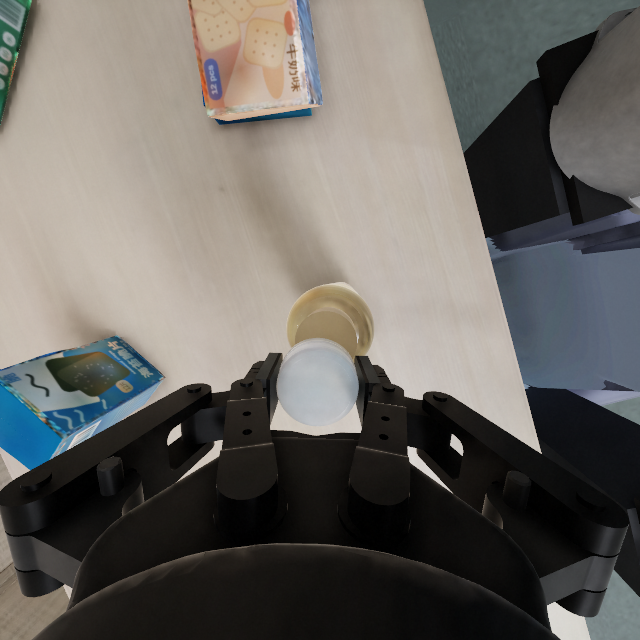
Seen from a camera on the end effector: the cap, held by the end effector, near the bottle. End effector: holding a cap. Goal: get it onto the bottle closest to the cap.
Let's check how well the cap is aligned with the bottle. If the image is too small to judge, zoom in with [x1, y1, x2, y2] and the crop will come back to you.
[210, 250, 420, 460]
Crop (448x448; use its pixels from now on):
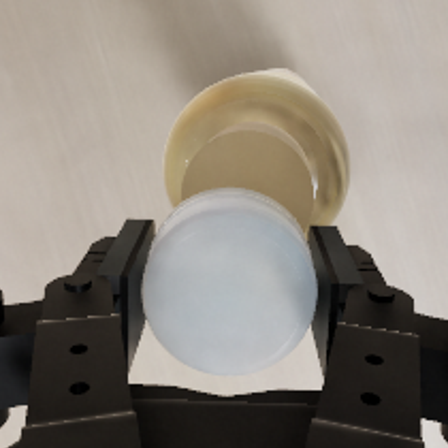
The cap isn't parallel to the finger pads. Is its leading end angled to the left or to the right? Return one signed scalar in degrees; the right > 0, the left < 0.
0
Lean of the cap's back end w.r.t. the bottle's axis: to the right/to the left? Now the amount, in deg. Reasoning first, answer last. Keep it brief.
Leading end at [230, 266]
20 mm back along its center line: [229, 296]
If it were straight, that would be at [221, 295]
The difference has a component of 8.2 px to the right
At about 4.51 px/mm, that's 8.2 / 4.51 = 1.8 mm
Its back end leans asin(1.8 / 20) = 5° that way, so its leading end points to the left
Answer: 5° right
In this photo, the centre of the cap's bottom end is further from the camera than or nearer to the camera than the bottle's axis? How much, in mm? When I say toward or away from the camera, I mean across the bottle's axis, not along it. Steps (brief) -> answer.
Leading end at [230, 266], bottle at [246, 196]
Gap along the axis ≈ 8.1 mm
Pushed straight on, it lands at [232, 256]
Its miss has a component of 60.7 px further from the camera
Scale that way ≈ 3.65 px/mm
Offset = 60.7 / 3.65 = 16.6 mm
Answer: 16.6 mm further
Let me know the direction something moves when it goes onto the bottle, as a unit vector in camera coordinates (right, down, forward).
[0.09, -0.13, 0.99]
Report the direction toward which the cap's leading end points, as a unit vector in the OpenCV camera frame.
[0.00, -0.15, 0.99]
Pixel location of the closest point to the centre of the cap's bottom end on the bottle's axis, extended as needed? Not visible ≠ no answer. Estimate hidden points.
[244, 203]
